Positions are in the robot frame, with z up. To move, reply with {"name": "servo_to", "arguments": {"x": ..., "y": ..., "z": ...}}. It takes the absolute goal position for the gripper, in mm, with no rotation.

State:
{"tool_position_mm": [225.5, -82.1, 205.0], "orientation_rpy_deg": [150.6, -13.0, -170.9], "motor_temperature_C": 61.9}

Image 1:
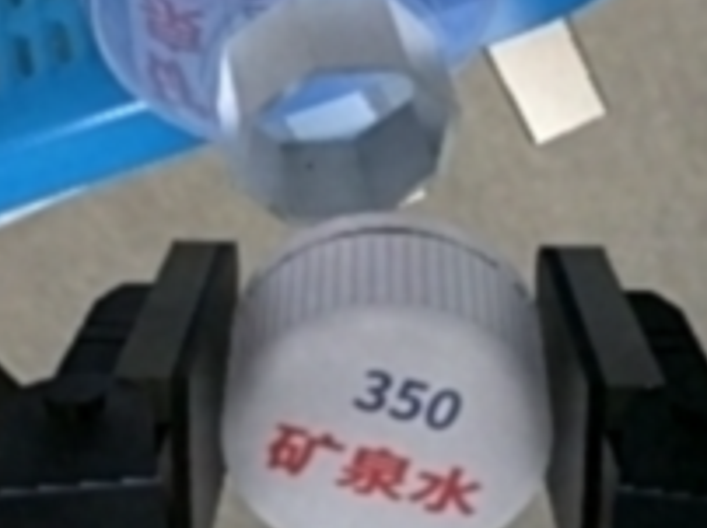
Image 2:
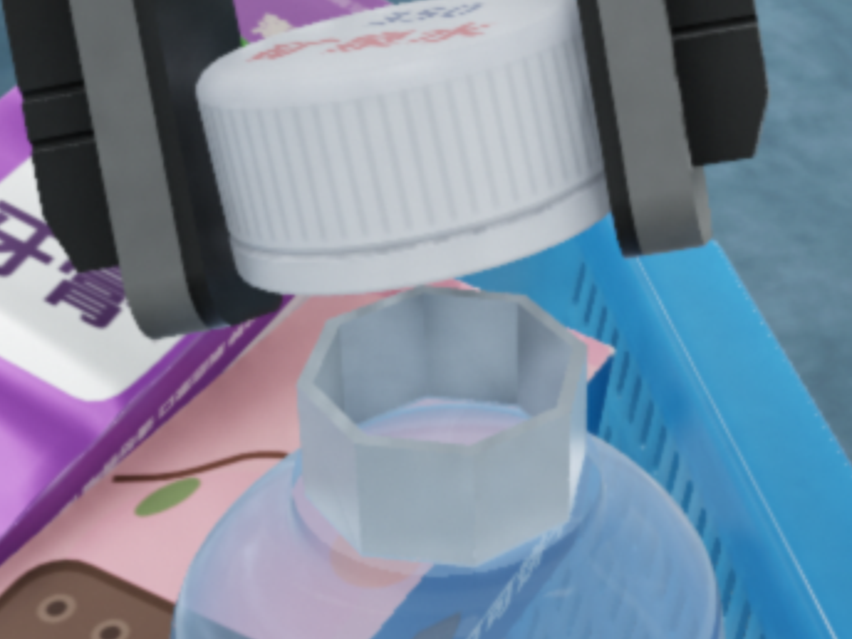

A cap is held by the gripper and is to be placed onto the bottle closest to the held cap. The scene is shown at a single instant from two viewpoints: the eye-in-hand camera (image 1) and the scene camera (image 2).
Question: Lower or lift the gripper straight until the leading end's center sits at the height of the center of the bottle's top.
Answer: {"name": "servo_to", "arguments": {"x": 225.5, "y": -82.1, "z": 184.3}}
